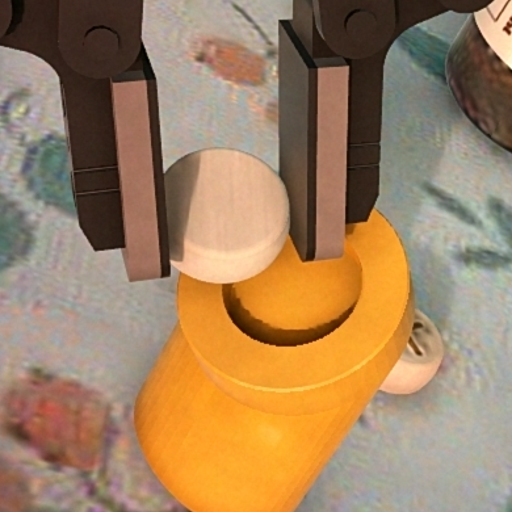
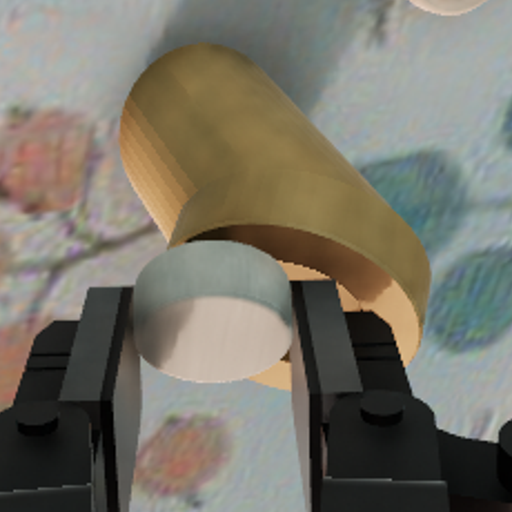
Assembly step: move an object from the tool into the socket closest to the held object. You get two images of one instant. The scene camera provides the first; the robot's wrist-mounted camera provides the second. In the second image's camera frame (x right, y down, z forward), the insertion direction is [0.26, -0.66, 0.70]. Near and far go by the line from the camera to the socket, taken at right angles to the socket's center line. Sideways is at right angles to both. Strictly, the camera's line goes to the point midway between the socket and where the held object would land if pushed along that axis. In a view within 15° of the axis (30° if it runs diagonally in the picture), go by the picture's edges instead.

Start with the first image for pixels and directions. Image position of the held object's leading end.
[219, 229]
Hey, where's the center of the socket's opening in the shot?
[292, 282]
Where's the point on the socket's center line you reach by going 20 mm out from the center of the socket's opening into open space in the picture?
[272, 226]
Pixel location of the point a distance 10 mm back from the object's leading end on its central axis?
[223, 199]
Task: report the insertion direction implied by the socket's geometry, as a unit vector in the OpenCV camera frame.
[0.07, 0.49, 0.87]
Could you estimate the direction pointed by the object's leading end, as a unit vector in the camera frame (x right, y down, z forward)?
[-0.21, 0.51, 0.84]
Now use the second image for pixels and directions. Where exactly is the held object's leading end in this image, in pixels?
[212, 285]
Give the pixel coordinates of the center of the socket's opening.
[286, 314]
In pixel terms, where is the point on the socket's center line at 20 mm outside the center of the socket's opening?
[257, 421]
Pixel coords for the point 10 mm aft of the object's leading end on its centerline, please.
[213, 341]
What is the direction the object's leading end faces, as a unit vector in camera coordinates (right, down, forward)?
[-0.02, -0.71, 0.71]
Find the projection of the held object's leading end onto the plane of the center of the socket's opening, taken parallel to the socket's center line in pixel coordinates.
[221, 256]
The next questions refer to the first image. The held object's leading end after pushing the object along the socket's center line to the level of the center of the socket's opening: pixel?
[226, 245]
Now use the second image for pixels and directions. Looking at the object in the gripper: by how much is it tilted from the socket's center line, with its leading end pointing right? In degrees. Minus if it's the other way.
-16
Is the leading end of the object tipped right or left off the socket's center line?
Left
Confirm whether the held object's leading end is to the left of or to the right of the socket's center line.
Left
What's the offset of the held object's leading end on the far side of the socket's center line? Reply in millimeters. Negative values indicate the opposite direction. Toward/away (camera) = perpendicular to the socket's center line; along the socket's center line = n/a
-9
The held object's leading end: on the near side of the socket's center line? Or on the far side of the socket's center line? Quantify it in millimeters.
9 mm to the near side
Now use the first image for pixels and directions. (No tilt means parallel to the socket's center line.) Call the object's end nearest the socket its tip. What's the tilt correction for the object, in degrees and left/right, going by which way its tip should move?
15° right
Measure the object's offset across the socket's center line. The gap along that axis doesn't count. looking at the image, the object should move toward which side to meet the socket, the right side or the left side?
the right side
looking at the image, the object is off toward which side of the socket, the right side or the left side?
the left side
